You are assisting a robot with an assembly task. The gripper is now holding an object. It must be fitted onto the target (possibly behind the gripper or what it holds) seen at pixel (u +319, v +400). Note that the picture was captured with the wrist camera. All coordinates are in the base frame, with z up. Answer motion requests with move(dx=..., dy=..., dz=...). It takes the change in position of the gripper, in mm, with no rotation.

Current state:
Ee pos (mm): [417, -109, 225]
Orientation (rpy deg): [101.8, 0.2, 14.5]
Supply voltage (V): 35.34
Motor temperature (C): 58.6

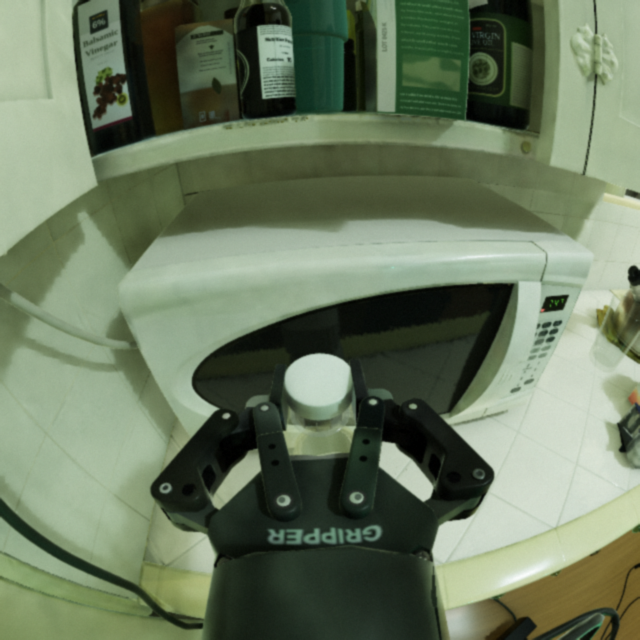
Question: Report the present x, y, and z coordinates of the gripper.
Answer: [417, -109, 225]
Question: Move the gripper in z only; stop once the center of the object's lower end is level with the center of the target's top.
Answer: move(dx=0, dy=0, dz=-14)
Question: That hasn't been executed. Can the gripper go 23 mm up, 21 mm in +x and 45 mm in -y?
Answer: move(dx=21, dy=-45, dz=23)
